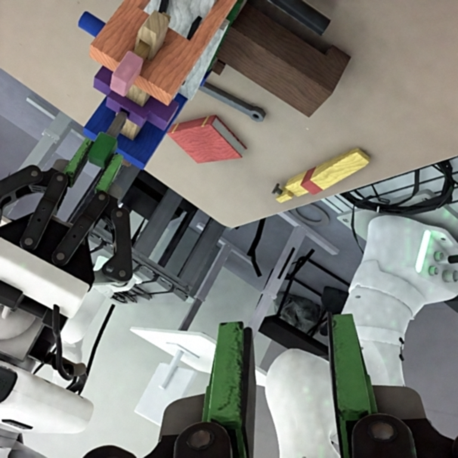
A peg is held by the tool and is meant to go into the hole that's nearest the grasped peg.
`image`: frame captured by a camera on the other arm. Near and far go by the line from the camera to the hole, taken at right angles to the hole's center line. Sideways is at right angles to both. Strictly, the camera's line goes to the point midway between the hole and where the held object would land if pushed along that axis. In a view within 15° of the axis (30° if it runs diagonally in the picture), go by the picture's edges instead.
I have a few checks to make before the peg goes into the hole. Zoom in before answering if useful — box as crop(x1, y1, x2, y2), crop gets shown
crop(80, 70, 180, 170)
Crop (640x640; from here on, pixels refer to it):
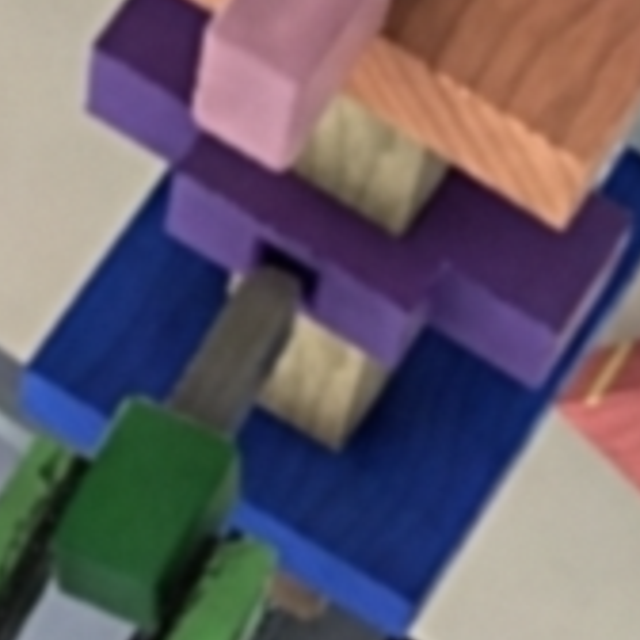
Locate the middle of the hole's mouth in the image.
[285, 272]
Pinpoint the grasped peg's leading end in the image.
[282, 280]
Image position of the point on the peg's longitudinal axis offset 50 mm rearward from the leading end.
[109, 576]
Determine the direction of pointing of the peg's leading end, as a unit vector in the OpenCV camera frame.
[0.37, -0.84, 0.39]
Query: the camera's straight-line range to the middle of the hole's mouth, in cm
48.3 cm
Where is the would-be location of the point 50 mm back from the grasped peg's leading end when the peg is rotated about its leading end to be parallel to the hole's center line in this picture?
[83, 570]
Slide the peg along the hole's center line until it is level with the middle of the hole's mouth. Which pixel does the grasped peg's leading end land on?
[295, 262]
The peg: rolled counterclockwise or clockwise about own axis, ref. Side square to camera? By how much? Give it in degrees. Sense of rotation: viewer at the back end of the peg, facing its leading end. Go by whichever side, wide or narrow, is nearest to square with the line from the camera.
Unclear from this view: probably between 2° clockwise and 27° counterclockwise. I'd look again from closer, or from another side.
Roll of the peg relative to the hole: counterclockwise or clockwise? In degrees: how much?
Hard to tell from this view: probably between 16° clockwise and 13° counterclockwise. I'd look again from closer, or from another side.
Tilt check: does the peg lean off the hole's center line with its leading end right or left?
Left
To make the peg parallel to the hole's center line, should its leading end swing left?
No
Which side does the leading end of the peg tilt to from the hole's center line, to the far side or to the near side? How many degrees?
Far side, 4°
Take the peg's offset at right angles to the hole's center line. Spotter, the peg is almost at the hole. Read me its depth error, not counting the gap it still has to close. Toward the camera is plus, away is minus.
+4 mm
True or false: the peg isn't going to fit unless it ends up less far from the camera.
False
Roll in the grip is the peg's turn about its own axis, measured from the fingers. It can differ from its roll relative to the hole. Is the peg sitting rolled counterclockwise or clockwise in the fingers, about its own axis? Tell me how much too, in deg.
Hard to tell from this view: somewhere between 10° clockwise and 19° counterclockwise. A closer look or another angle would help.
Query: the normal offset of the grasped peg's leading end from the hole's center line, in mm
4 mm
